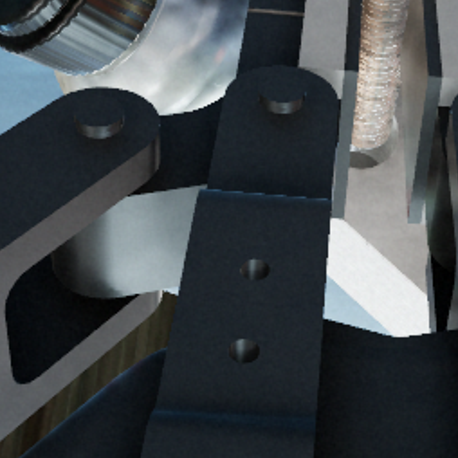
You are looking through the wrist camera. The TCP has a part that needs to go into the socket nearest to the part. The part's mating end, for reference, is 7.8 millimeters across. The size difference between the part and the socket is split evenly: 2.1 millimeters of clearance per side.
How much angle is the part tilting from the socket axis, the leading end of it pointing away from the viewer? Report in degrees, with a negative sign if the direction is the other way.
-14

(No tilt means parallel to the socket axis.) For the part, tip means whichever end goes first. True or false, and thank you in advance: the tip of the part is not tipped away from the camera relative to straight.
True
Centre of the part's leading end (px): [365, 131]
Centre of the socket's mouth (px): [361, 132]
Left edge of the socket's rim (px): [323, 126]
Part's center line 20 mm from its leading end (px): [376, 60]
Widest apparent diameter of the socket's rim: 75 px
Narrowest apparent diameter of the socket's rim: 72 px
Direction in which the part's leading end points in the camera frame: [-0.07, 0.53, 0.85]
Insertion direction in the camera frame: [-0.04, 0.31, 0.95]
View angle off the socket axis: 17°
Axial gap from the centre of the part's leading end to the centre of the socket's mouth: 2 mm
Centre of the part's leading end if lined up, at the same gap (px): [361, 128]
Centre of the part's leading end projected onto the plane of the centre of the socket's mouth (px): [365, 134]
